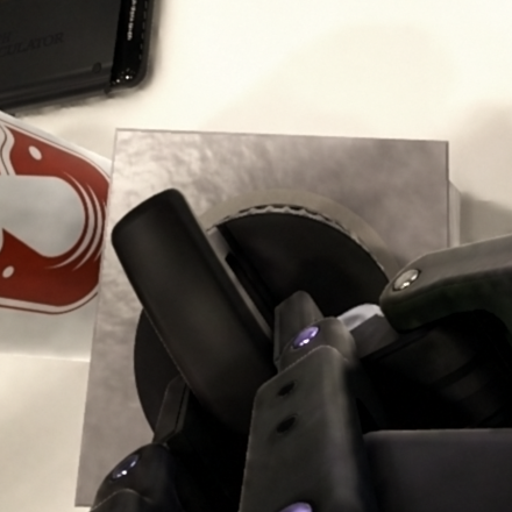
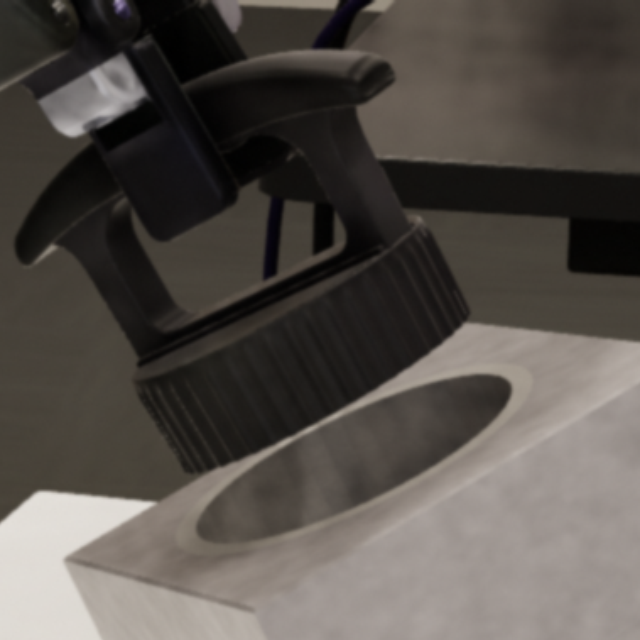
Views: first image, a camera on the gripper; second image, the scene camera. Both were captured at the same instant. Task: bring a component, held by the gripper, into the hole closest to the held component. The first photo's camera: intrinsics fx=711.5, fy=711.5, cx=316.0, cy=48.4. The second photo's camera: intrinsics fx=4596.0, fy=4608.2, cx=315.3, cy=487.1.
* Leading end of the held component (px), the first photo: (273, 329)
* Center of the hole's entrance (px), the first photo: (277, 326)
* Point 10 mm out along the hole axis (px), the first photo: (276, 330)
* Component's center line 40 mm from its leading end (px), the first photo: (270, 375)
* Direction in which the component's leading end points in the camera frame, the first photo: [-0.05, 0.13, 0.99]
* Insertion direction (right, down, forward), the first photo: [-0.02, 0.25, 0.97]
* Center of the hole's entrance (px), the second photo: (353, 457)
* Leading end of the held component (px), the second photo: (327, 391)
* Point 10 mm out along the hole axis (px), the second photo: (333, 415)
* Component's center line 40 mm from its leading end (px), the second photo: (232, 222)
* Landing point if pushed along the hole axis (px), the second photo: (358, 455)
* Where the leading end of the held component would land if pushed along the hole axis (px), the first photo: (275, 323)

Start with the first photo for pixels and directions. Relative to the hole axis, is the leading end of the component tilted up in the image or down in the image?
Up

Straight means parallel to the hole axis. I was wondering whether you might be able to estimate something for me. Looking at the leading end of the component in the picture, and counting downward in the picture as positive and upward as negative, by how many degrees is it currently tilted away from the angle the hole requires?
-7°

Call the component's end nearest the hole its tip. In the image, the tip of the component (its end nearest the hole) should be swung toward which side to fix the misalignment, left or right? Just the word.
right

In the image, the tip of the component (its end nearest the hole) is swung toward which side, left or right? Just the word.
left

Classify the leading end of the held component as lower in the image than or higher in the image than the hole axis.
Higher
